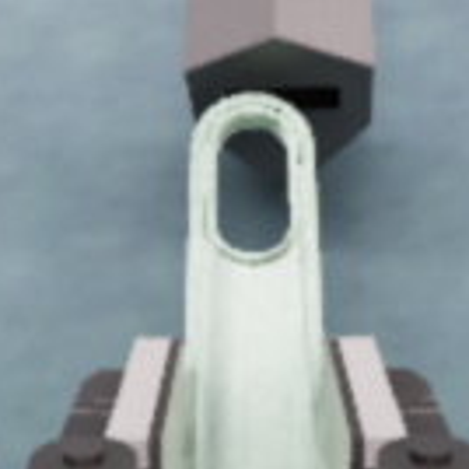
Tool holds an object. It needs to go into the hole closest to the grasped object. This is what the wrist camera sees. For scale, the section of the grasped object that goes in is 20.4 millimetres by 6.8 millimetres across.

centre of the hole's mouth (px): [280, 99]
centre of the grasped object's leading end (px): [252, 100]
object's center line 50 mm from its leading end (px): [254, 385]
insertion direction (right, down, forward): [0.01, -0.84, 0.54]
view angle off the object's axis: 60.8°
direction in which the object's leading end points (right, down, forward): [-0.01, -0.88, 0.48]
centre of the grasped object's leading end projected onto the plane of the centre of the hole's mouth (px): [252, 81]
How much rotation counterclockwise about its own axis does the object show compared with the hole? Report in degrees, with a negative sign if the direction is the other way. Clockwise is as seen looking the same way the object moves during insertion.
-4.3
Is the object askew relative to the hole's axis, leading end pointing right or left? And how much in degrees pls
left, 1.1°
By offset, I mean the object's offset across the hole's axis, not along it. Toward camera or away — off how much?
5.7 mm toward the camera.
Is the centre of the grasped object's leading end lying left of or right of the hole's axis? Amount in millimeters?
left, 5.0 mm
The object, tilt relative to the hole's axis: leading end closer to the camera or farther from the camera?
closer
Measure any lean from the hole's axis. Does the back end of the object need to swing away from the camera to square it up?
No
